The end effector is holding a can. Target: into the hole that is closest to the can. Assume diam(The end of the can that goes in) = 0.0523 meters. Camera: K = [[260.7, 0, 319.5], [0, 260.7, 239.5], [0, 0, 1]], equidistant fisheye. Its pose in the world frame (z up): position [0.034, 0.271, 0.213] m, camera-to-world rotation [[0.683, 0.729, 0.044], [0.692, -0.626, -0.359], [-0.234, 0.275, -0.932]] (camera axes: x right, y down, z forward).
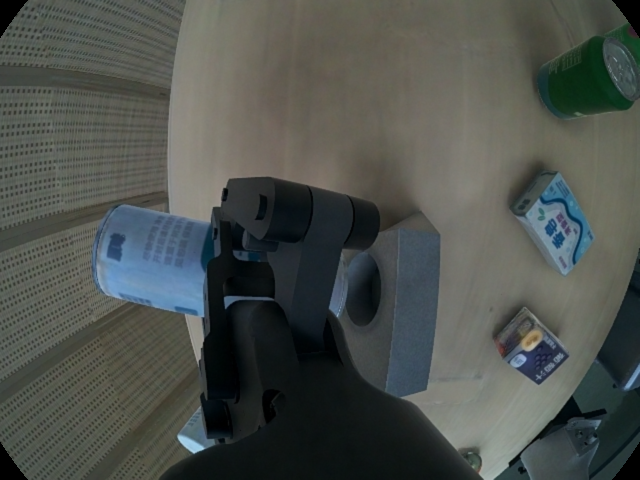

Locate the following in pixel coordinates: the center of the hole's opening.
(360, 289)
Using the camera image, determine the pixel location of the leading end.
(329, 289)
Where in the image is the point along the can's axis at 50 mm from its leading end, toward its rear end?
(247, 277)
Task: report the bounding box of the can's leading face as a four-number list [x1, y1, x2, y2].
[314, 249, 348, 330]
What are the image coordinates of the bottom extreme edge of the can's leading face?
(324, 330)
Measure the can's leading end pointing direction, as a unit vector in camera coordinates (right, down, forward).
[0.93, 0.19, 0.33]
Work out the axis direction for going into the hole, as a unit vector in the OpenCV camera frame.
[0.94, 0.10, 0.34]
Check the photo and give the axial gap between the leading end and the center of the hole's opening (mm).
30 mm
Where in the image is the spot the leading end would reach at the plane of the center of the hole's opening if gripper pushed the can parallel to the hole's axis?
(370, 290)
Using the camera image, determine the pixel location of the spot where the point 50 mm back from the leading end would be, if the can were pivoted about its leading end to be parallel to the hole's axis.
(247, 285)
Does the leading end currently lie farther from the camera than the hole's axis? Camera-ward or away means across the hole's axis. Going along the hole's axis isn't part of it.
no
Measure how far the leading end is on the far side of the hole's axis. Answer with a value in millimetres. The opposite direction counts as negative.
-14
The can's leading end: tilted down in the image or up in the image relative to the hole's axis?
down
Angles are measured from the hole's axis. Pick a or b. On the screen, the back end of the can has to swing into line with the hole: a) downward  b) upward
a
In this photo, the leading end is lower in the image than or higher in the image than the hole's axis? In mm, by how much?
lower, 1 mm
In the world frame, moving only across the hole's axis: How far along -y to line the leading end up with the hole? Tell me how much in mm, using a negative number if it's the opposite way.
9
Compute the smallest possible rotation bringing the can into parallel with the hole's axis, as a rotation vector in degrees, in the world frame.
[1, 3, 4]
